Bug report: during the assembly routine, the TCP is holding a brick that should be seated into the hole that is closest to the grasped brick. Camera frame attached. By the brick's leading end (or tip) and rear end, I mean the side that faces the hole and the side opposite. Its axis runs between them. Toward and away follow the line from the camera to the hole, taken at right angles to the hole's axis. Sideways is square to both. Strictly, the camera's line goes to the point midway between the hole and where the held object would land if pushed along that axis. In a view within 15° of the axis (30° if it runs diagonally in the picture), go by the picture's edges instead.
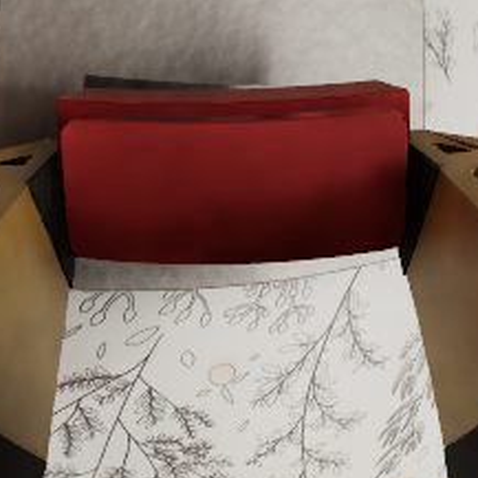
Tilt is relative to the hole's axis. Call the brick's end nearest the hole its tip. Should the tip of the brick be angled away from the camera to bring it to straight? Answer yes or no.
no
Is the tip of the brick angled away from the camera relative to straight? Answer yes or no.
yes
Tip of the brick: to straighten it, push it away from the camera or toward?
Toward
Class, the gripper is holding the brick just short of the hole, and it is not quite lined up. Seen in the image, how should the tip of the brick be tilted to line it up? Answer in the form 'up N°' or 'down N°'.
down 13°
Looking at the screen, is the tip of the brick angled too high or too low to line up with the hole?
Too high
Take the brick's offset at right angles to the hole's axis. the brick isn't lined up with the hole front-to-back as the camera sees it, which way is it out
forward, toward the camera
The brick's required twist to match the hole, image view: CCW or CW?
CW
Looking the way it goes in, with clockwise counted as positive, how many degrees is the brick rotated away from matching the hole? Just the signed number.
-5
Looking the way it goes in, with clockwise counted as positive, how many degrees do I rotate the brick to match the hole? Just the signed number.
+5
